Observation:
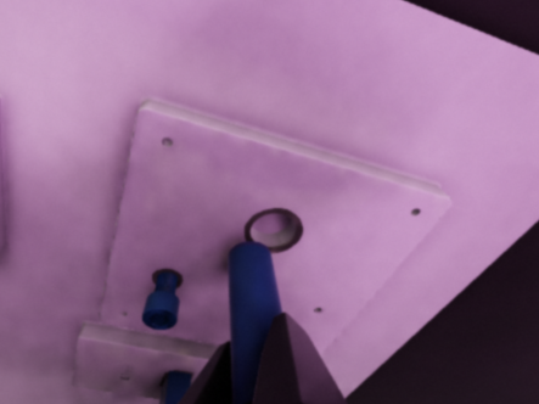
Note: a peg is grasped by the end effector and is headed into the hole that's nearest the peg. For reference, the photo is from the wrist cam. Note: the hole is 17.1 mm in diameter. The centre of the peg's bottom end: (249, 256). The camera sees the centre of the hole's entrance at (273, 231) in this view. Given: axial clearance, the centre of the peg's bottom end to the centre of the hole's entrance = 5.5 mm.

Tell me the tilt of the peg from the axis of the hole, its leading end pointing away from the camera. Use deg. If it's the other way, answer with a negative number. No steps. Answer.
0
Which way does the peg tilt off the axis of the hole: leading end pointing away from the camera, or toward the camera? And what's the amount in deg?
0°
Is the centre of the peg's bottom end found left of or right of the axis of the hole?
Left
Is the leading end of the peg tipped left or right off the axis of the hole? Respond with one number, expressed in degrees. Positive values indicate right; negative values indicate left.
-1
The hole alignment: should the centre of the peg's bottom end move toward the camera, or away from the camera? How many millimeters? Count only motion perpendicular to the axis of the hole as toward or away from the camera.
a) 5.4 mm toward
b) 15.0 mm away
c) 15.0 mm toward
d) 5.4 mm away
a
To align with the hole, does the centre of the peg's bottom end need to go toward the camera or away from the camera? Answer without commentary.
Toward
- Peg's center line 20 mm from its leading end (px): (254, 304)
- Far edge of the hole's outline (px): (275, 248)
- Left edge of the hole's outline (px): (250, 234)
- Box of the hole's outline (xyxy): [250, 213, 296, 248]
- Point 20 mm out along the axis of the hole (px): (282, 275)
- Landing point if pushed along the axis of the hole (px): (248, 245)
